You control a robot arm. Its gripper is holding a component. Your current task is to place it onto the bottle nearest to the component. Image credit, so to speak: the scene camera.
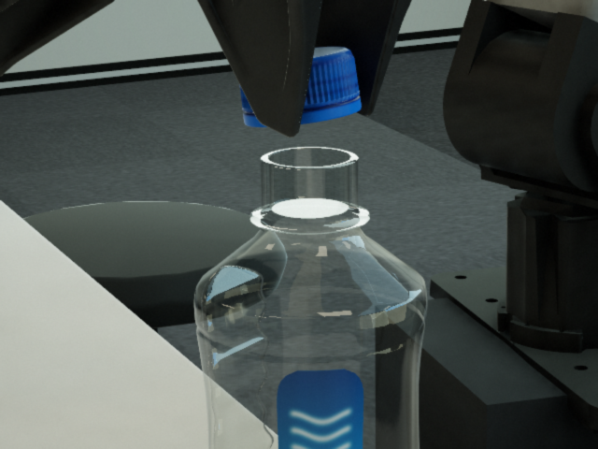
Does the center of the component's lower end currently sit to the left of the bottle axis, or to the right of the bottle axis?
left
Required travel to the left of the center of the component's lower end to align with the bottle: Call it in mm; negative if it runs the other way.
-2
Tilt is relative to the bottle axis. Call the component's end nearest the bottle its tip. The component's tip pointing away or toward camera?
toward
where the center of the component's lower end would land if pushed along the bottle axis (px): (303, 155)
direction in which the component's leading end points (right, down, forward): [0.13, 0.97, 0.19]
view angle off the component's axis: 82 degrees
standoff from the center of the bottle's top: 11 mm
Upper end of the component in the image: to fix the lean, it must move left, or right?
right
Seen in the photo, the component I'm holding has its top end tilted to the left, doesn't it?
Yes
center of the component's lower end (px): (302, 116)
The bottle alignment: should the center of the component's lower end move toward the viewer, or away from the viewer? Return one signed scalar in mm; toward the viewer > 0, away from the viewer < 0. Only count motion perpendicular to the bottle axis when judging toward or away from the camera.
2
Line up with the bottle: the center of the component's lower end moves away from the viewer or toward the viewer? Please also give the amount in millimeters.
toward, 2 mm
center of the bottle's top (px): (309, 157)
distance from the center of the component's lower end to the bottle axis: 2 mm
